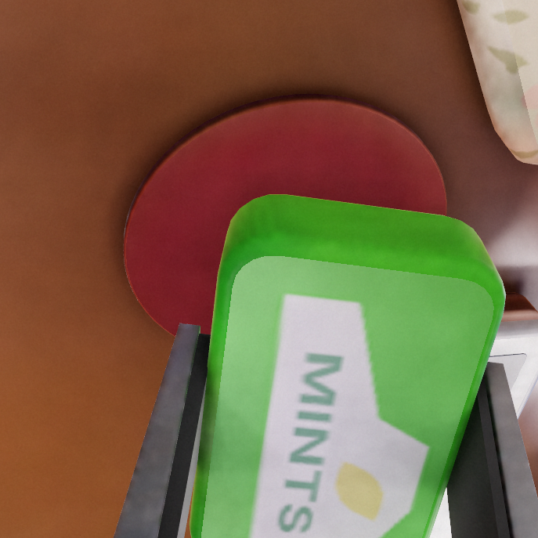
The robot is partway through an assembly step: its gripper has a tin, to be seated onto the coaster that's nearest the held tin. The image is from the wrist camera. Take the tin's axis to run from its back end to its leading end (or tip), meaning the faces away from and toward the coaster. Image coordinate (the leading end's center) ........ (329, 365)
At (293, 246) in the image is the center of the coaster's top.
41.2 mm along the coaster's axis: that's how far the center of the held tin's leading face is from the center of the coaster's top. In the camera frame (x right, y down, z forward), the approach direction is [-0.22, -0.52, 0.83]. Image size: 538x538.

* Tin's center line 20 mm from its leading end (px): (333, 437)
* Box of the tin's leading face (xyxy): [200, 184, 488, 506]
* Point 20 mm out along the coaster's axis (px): (310, 297)
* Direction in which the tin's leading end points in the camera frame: [0.00, -0.38, 0.93]
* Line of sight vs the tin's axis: 41.9°
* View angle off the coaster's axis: 42.5°
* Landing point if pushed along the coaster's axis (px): (292, 246)
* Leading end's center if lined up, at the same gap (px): (331, 364)

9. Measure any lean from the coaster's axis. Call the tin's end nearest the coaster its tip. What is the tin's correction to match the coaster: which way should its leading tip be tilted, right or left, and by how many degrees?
Left, 9.9 degrees

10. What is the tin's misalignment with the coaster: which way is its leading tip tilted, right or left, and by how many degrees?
Right, 9.9 degrees

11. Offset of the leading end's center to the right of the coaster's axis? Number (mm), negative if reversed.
0

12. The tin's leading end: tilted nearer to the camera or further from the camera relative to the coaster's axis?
Further

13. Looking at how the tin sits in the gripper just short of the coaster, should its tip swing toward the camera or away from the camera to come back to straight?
Its tip should swing 12.5° toward the camera.

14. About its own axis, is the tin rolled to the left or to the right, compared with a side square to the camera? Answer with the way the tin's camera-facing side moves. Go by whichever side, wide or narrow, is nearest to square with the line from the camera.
Right
